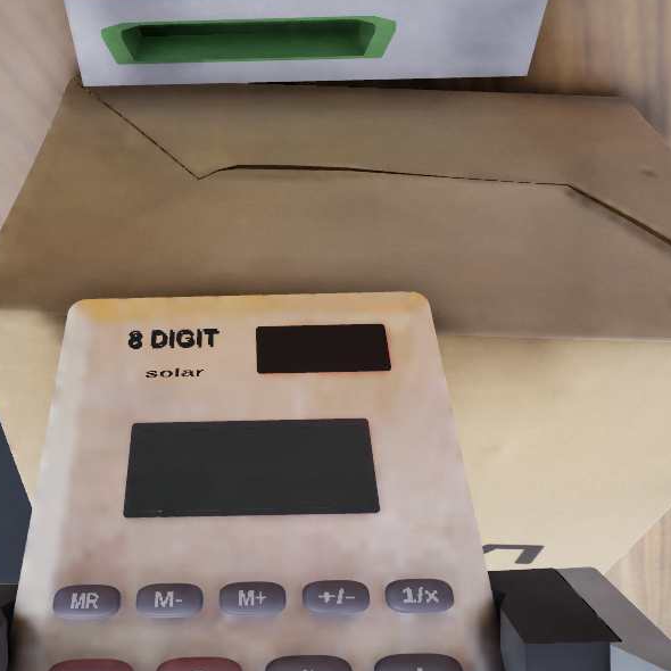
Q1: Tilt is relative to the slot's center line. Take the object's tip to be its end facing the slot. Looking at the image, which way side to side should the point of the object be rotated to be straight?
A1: Right

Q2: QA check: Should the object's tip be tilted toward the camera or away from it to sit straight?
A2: The tip should be tilted 10° away from the camera.

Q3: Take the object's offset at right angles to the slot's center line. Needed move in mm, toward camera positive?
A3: 10.0 mm

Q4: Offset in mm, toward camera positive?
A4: -10.0 mm

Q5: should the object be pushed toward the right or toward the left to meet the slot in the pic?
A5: toward the left

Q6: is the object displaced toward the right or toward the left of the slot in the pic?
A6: toward the right
